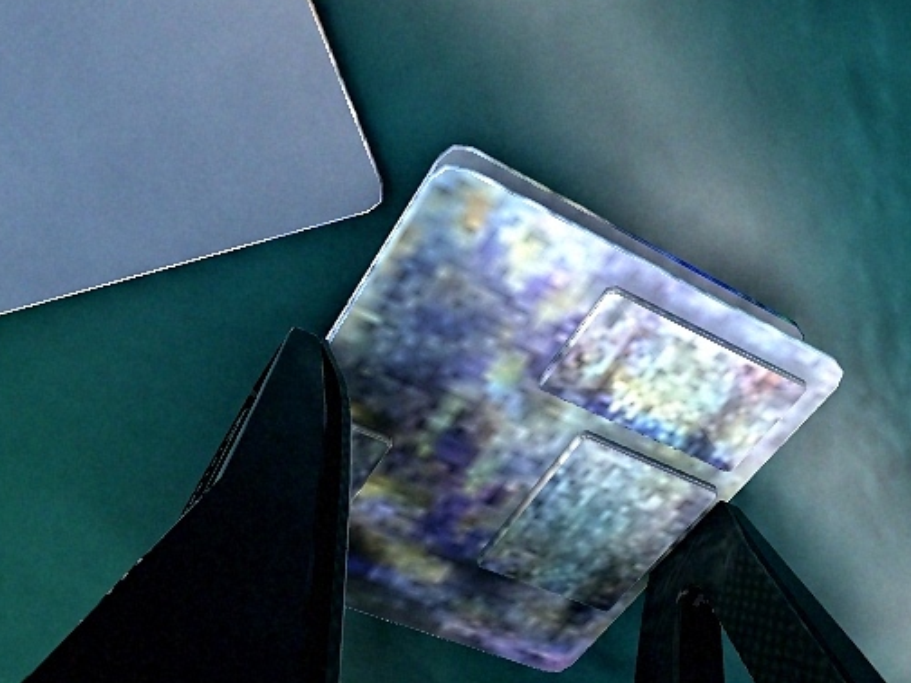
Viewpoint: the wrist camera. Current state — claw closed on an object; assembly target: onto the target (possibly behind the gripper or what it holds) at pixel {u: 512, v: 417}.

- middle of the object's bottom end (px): (512, 462)
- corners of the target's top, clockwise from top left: (447, 134), (817, 331), (558, 616), (228, 496)
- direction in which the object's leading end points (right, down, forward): [-0.08, -0.50, 0.86]
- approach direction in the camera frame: [-0.05, -0.49, 0.87]
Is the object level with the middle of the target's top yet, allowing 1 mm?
no
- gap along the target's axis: 14 mm
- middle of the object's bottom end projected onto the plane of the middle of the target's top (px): (507, 394)
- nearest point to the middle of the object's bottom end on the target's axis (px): (518, 485)
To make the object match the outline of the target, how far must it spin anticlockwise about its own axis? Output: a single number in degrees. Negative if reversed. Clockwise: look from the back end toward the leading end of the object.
0
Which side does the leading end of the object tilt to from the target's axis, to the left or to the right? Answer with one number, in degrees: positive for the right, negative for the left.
-1
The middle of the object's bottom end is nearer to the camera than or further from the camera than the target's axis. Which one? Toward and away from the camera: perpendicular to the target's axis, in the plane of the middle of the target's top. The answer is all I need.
nearer
